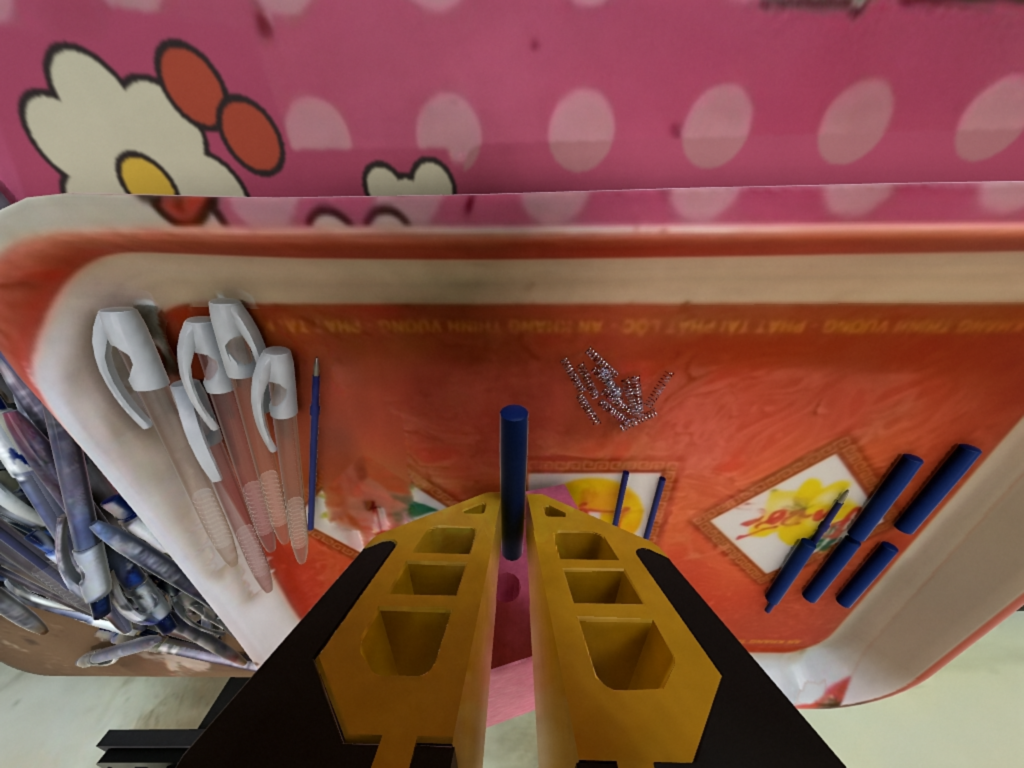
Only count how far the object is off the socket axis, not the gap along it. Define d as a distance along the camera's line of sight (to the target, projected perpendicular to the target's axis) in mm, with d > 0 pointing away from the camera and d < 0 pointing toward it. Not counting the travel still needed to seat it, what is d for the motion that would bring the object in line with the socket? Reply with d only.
2.8

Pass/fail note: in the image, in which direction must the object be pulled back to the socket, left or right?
Left

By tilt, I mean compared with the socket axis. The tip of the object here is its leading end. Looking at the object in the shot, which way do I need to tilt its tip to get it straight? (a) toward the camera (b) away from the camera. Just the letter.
a

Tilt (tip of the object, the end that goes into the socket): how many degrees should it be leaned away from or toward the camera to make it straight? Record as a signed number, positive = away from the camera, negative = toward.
-3.8°
